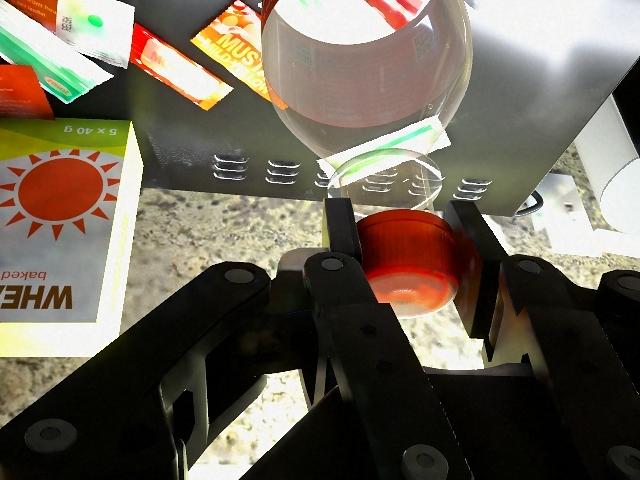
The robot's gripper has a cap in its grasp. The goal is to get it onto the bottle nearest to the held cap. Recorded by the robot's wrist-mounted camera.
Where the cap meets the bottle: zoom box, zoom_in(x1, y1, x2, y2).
zoom_in(270, 70, 530, 330)
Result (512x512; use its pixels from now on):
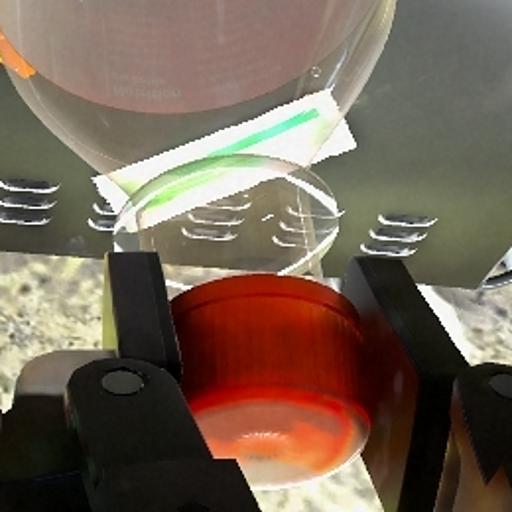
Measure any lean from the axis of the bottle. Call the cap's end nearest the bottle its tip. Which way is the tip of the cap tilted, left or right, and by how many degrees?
Right, 4 degrees
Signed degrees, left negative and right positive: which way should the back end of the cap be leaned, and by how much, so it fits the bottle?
+4°
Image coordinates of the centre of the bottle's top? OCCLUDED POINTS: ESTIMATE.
(226, 238)
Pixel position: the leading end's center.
(252, 337)
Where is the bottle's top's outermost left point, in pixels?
(114, 256)
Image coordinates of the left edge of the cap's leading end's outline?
(147, 346)
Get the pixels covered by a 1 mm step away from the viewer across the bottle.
4.2
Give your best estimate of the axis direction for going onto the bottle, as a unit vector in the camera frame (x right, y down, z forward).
[-0.06, -0.83, 0.55]
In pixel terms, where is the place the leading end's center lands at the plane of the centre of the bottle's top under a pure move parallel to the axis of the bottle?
(237, 237)
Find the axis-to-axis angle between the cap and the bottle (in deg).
4
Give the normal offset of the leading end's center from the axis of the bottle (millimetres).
1.6
